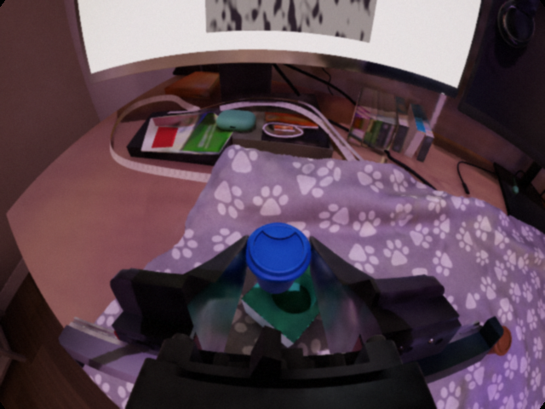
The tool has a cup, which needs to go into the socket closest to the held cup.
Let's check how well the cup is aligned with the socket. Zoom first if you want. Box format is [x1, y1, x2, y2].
[180, 220, 340, 380]
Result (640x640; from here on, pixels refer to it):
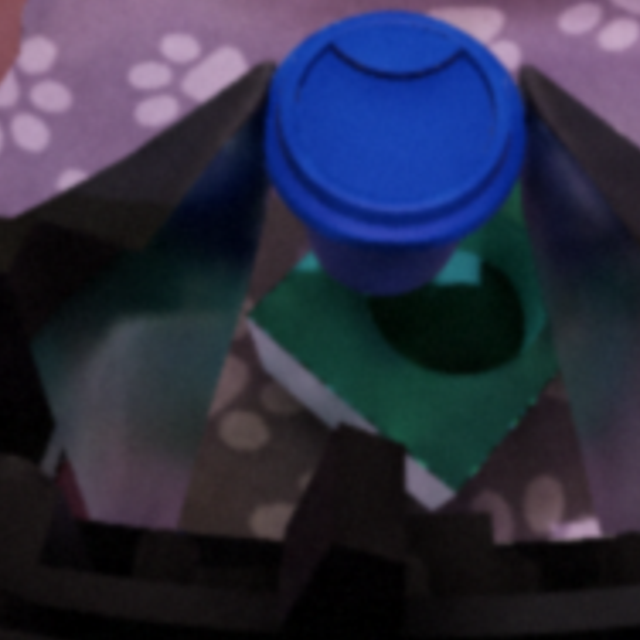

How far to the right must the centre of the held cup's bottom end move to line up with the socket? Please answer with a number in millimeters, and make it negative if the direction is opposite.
16

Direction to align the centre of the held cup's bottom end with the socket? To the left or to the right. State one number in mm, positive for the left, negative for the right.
-16

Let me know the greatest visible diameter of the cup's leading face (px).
151

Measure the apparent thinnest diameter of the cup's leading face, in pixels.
137

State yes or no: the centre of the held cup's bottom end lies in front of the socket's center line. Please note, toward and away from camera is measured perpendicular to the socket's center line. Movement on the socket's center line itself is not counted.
No

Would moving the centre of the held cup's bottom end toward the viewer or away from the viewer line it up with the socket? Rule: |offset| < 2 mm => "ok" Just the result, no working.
Toward

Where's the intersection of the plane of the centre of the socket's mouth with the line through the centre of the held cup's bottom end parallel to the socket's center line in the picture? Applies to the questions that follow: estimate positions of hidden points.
(380, 241)

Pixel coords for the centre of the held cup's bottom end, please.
(382, 226)

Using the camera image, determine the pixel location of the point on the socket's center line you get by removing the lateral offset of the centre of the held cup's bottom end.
(464, 271)

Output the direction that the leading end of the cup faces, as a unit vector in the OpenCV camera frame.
[-0.03, 0.64, 0.77]

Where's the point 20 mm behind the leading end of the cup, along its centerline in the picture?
(387, 180)

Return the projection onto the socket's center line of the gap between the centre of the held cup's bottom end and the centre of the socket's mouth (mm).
8

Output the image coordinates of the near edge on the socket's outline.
(439, 373)

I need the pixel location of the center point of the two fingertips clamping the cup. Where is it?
(393, 93)

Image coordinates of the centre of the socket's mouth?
(459, 284)
